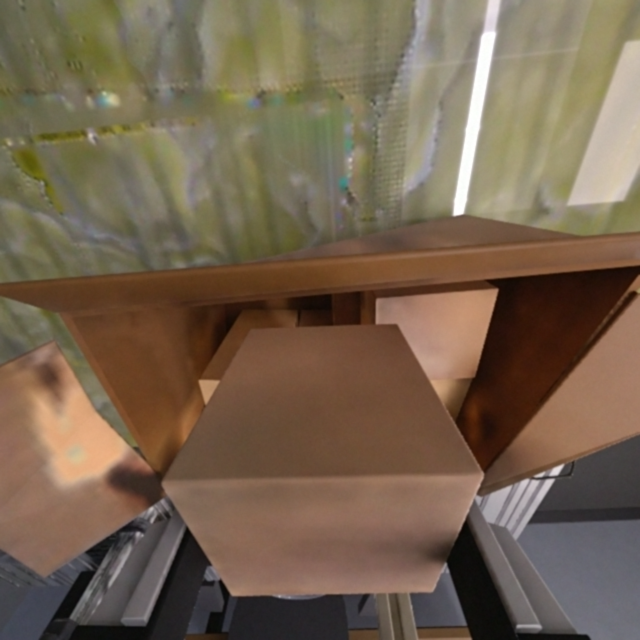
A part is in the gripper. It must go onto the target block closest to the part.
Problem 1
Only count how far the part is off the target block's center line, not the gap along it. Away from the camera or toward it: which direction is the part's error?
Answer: Toward the camera.

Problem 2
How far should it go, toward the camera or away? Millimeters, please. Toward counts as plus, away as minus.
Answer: -5.5 mm

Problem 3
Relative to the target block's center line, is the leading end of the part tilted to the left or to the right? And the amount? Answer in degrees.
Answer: 0 degrees

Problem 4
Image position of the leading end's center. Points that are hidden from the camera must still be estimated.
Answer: (326, 381)

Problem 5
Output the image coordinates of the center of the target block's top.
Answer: (348, 304)

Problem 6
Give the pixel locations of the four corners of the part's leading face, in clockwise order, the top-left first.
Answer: (249, 328), (399, 322), (387, 423), (269, 426)

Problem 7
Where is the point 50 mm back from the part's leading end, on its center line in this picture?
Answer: (331, 514)

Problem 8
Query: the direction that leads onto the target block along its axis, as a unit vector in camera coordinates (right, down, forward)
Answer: [0.00, -0.47, 0.88]

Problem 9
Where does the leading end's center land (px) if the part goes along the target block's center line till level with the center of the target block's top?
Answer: (323, 301)
